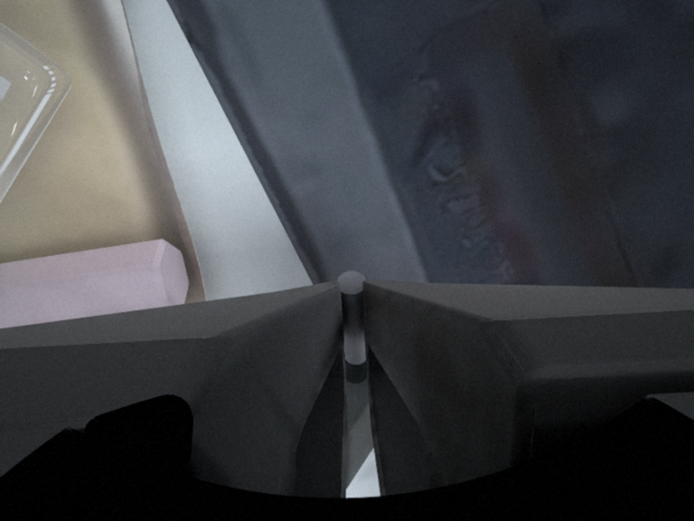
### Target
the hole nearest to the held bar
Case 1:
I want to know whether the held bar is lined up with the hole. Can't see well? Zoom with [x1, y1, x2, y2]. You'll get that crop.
[240, 240, 410, 410]
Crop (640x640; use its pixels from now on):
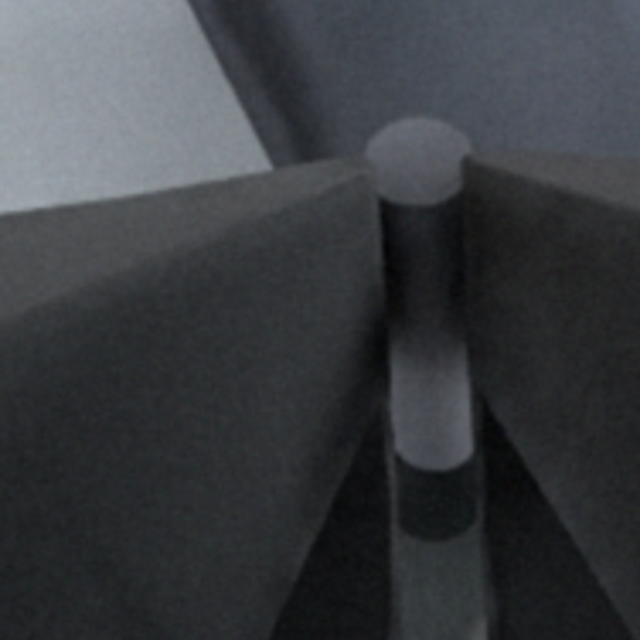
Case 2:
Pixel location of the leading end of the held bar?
[435, 430]
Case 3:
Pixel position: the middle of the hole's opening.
[435, 495]
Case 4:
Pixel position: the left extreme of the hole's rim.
[385, 500]
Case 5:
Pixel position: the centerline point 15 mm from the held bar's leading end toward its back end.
[426, 292]
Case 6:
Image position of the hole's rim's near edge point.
[440, 542]
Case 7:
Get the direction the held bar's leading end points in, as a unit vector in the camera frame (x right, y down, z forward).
[0.05, 0.61, 0.79]
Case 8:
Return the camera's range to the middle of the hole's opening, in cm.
11.5 cm
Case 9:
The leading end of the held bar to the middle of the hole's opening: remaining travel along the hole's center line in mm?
5 mm
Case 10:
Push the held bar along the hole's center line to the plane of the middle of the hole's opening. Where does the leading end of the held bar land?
[439, 467]
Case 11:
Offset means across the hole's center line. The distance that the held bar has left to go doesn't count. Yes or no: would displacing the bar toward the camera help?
Yes
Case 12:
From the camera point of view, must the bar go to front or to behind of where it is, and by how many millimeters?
To front, 2 mm
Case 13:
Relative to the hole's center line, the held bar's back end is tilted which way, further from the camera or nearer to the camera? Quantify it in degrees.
Further, 1°
